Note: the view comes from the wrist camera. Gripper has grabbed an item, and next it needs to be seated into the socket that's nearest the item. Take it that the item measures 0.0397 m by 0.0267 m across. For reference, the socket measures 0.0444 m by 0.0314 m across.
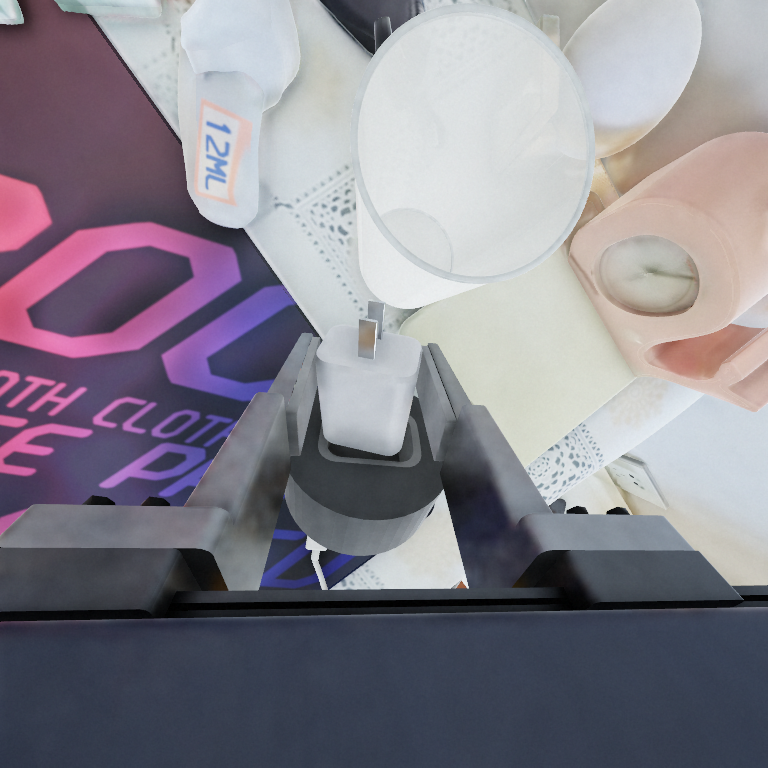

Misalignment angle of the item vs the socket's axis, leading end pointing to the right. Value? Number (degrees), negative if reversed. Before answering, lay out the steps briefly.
Leading end at [365, 430]
50 mm back along its center line: [370, 355]
If it were straight, that would be at [383, 350]
The difference has a component of 11.8 px to the left
At about 2.51 px/mm, that's 11.8 / 2.51 = 4.7 mm
Its rear end leans asin(4.7 / 50) = 5° that way, so its leading end points to the right
Final answer: +5
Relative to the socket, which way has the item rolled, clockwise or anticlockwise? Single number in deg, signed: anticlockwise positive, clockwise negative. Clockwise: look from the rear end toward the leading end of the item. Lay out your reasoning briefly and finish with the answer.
Across its leading end, its midline runs from [330, 422] to [402, 438]
Matched to the socket, that would run from [328, 429] to [402, 431]
So it's rolled about 13° clockwise
Final answer: -13
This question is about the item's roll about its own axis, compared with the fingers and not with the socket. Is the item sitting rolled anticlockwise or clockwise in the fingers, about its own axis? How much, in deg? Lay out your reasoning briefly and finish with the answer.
Across its leading end, its midline runs from [330, 422] to [402, 438]
Square in the fingers, that would run from [328, 429] to [402, 431]
So it's rolled about 14° clockwise
Final answer: 14 degrees clockwise
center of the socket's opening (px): [371, 434]
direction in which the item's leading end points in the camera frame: [-0.08, 0.70, 0.71]
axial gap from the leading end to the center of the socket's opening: 3.1 mm
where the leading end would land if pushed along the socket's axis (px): [364, 434]
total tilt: 8 degrees
